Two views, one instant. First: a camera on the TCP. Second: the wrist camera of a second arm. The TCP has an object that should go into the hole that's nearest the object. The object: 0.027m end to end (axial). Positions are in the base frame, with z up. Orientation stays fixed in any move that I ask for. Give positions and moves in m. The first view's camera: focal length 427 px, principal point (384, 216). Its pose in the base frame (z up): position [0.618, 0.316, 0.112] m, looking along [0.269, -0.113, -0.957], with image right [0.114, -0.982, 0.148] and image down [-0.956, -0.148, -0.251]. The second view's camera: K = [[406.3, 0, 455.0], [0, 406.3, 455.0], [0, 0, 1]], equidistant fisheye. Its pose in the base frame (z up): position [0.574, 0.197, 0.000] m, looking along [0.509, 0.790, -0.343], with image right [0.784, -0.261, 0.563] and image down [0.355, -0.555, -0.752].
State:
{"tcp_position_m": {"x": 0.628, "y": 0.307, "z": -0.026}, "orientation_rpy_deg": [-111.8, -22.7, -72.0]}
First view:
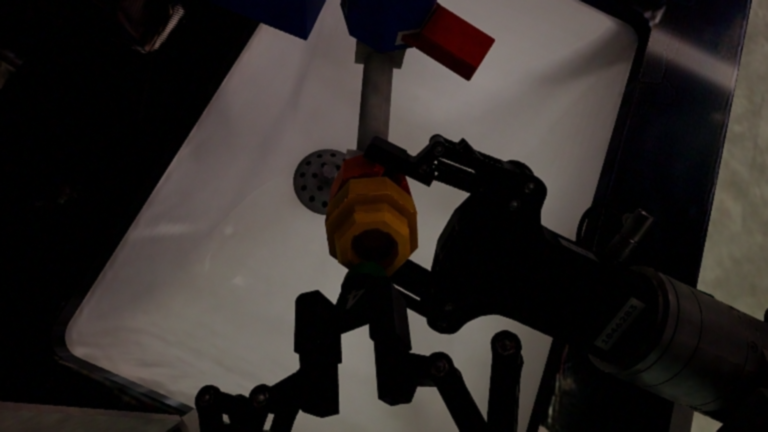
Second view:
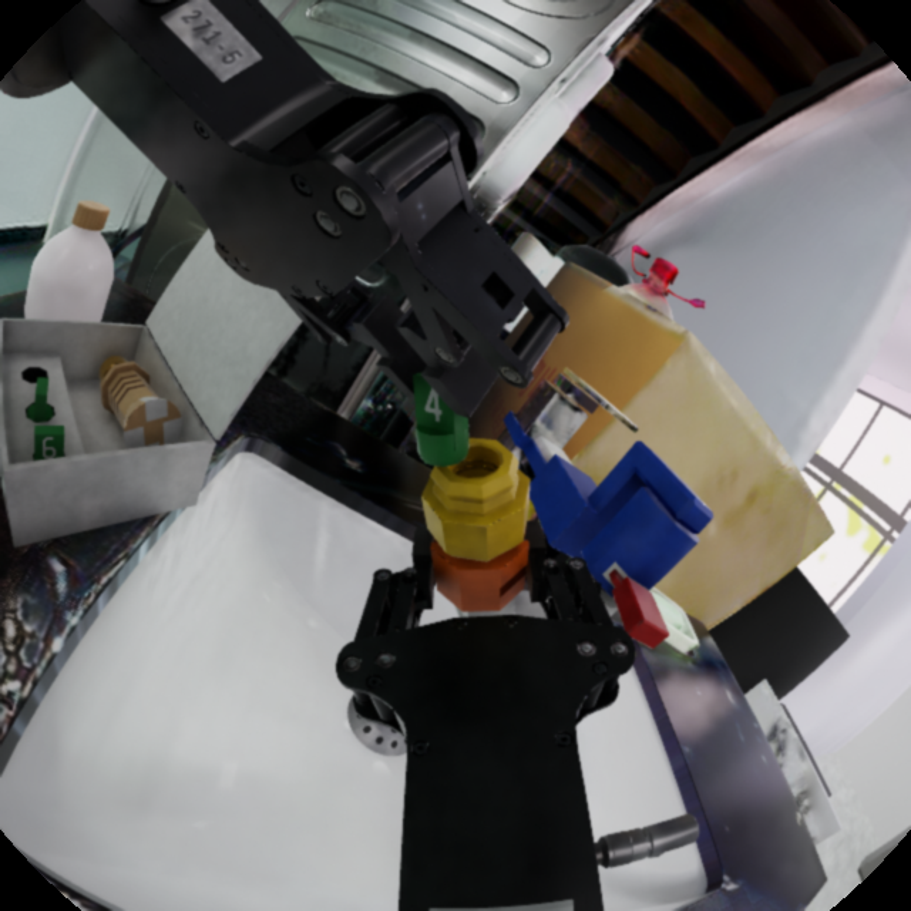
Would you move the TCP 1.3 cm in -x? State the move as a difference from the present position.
{"x": -0.013, "y": 0.000, "z": 0.000}
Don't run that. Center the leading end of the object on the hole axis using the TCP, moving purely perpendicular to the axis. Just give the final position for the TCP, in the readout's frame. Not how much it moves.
{"x": 0.636, "y": 0.307, "z": -0.020}
